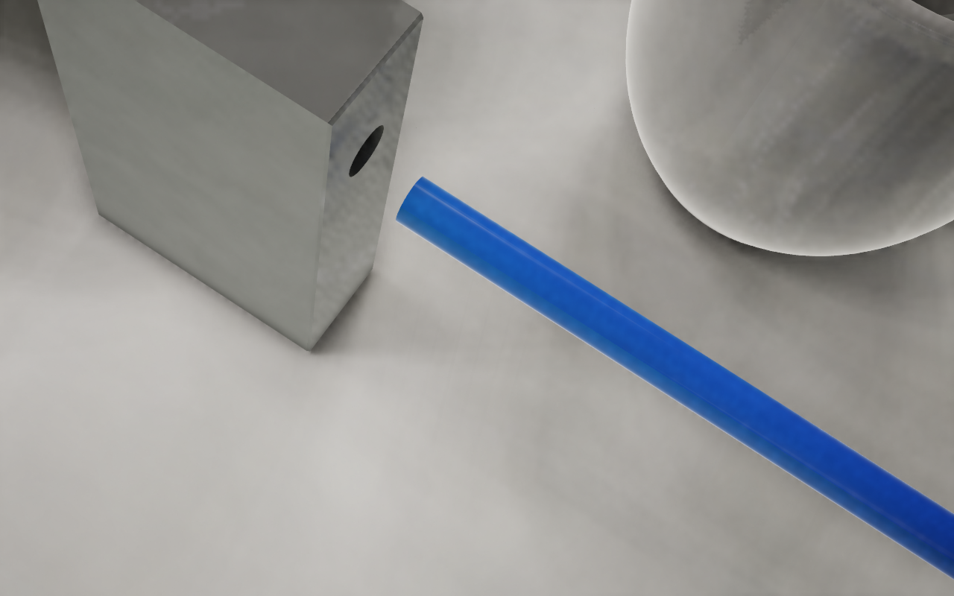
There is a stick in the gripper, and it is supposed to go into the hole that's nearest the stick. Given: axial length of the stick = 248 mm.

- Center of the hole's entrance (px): (366, 151)
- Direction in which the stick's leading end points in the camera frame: [-0.83, -0.55, 0.10]
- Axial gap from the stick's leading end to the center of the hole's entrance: 10.2 mm
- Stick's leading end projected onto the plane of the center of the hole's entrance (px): (353, 163)

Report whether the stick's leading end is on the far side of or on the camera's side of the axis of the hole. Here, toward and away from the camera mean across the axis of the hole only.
Camera's side

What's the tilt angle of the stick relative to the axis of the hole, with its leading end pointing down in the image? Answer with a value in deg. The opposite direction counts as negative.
-1
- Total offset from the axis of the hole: 4.0 mm
